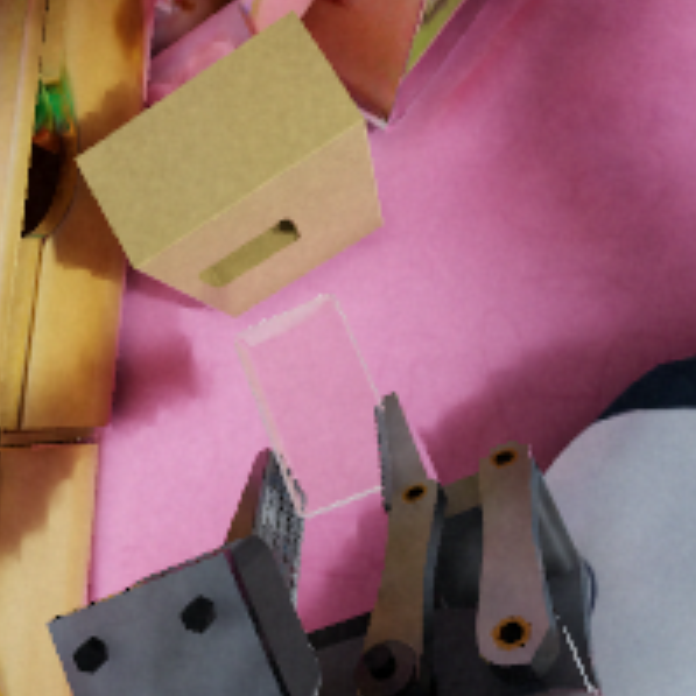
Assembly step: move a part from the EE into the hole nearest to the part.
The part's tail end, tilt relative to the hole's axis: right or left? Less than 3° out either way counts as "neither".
left
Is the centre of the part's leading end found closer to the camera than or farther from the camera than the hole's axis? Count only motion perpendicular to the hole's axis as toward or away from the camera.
closer
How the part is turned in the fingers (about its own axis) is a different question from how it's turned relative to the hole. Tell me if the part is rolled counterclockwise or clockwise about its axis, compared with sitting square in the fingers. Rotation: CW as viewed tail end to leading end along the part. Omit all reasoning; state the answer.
clockwise
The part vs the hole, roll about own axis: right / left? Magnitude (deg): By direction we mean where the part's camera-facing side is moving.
right, 3°
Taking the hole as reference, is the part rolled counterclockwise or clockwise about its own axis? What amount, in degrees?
clockwise, 3°
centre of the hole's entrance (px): (251, 255)
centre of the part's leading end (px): (286, 319)
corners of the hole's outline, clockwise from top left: (193, 276), (289, 215), (302, 236), (217, 290)
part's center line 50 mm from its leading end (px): (342, 458)
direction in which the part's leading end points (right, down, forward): [-0.36, -0.89, 0.27]
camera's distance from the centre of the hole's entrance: 24.4 cm
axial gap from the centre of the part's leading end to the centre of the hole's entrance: 34 mm
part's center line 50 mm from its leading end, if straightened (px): (362, 448)
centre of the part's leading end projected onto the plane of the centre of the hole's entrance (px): (238, 237)
